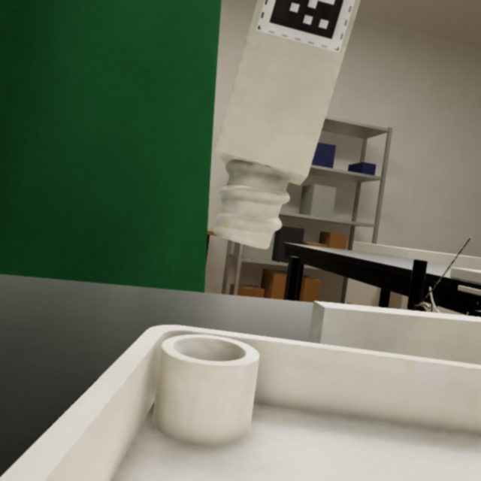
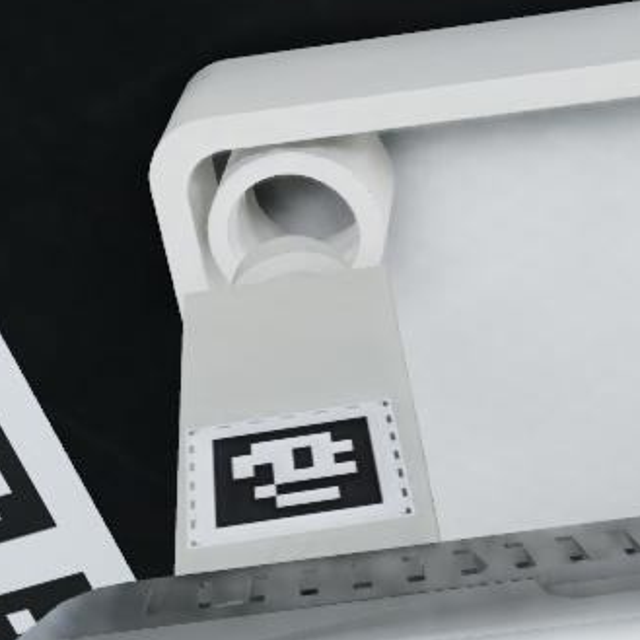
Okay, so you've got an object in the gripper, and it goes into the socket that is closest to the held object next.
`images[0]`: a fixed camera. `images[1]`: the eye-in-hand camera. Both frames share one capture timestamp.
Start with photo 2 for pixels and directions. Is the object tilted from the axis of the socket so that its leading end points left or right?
Left

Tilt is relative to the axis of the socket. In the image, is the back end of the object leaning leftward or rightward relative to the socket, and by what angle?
Rightward, 9°

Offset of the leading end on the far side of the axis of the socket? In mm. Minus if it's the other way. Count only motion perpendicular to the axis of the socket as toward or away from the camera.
-9

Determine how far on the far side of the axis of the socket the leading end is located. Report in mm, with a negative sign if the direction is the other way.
-9

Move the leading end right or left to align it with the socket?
Left

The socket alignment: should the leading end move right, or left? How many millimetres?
2 mm left

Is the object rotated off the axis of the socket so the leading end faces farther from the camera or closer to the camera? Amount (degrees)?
3° farther

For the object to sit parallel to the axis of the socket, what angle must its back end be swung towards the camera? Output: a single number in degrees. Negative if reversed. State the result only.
-3
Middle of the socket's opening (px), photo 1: (209, 348)
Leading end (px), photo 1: (240, 241)
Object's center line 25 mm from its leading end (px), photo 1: (260, 171)
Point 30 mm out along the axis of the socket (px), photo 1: (220, 259)
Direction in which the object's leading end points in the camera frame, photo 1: [-0.28, 0.96, 0.06]
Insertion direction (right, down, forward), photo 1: [-0.13, 0.99, 0.04]
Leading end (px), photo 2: (292, 288)
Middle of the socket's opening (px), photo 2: (293, 235)
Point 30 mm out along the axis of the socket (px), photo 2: (272, 312)
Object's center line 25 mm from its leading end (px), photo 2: (298, 363)
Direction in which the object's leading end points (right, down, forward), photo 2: [-0.01, -0.48, 0.88]
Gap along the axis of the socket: 36 mm
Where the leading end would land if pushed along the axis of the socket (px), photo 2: (315, 196)
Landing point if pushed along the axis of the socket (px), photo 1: (227, 344)

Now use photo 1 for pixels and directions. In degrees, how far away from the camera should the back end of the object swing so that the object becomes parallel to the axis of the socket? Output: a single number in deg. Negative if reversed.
1
